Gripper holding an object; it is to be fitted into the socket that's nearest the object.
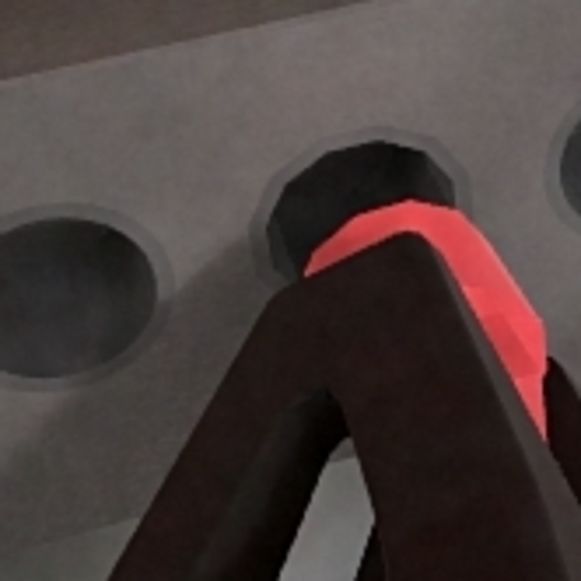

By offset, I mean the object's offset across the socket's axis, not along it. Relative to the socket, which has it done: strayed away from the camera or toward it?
toward
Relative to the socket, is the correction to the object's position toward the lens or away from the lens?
Away from the lens
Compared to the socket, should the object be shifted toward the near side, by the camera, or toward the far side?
Toward the far side, 4.0 mm.
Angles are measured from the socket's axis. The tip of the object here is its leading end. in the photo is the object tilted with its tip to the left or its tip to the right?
left
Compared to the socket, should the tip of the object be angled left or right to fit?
Right.
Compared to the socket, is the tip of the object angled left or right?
Left.
